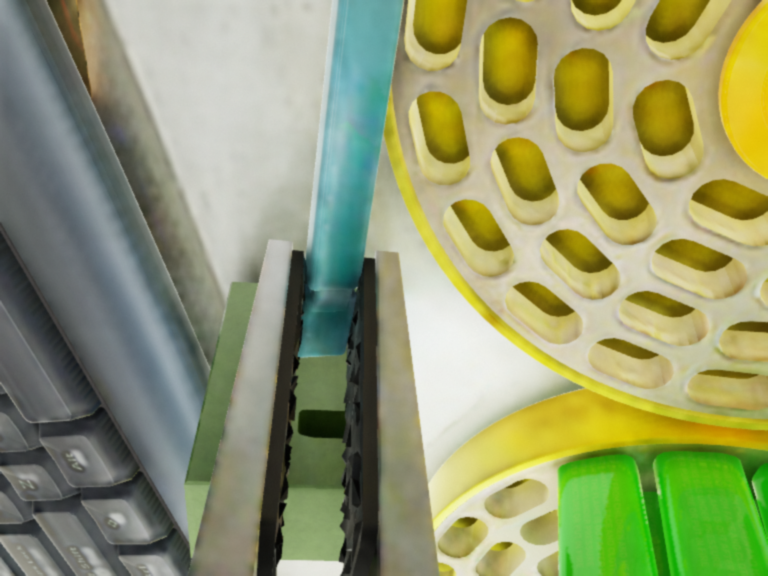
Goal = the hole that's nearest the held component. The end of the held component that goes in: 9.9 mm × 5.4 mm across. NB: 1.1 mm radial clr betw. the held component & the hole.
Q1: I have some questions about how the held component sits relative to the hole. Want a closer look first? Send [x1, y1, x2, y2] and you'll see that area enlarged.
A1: [160, 180, 490, 510]
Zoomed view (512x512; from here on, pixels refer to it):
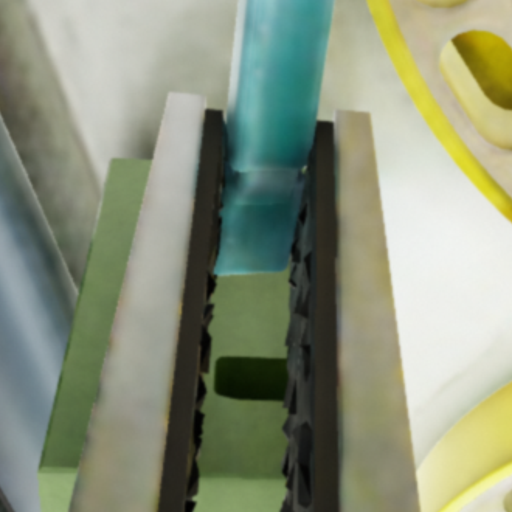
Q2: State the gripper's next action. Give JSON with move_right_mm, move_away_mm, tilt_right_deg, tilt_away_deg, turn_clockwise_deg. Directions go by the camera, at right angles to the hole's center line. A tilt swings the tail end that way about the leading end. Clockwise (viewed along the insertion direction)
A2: {"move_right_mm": 2.9, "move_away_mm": 0.1, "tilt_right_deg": -4, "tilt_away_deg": -1, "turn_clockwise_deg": 12}
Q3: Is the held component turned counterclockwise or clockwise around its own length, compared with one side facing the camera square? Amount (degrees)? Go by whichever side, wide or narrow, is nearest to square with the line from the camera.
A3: counterclockwise, 15°
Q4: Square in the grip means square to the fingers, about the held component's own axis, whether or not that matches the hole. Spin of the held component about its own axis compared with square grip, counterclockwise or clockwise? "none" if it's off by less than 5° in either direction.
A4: counterclockwise
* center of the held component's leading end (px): (245, 264)
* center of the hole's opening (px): (261, 378)
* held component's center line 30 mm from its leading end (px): (275, 43)
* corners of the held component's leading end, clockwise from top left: (202, 252), (279, 249), (288, 275), (208, 279)
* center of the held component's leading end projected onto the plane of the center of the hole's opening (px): (238, 378)
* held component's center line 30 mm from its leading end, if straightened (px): (257, 43)
